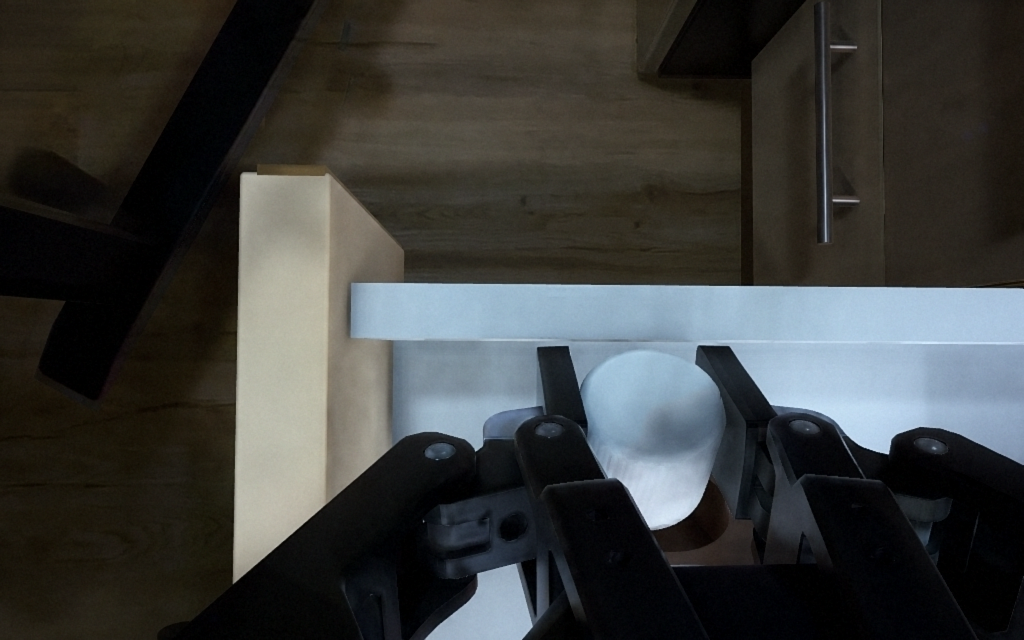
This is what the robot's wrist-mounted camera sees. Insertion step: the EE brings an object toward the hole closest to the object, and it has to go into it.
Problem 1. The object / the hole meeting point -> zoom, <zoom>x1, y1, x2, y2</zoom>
<zoom>460, 260, 840, 640</zoom>
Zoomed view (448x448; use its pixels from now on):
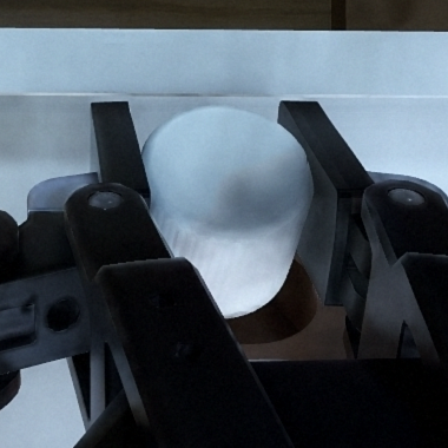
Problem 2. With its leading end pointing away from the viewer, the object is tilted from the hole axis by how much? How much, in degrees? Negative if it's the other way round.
18
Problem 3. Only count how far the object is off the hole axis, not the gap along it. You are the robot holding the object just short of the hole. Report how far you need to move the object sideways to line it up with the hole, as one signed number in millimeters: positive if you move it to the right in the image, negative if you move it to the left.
+5.6 mm
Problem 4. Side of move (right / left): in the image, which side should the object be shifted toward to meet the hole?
Right
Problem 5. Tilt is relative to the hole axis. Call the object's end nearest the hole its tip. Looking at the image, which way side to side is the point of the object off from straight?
Left
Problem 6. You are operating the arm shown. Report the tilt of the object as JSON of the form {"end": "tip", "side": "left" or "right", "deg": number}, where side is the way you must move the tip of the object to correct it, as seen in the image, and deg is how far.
{"end": "tip", "side": "right", "deg": 3}
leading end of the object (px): (206, 245)
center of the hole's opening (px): (233, 284)
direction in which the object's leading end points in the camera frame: [0.00, 0.73, 0.68]
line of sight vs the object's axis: 37°
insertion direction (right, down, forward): [-0.01, 0.91, 0.41]
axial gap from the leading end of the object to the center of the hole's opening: 8.4 mm
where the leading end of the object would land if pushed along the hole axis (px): (203, 281)
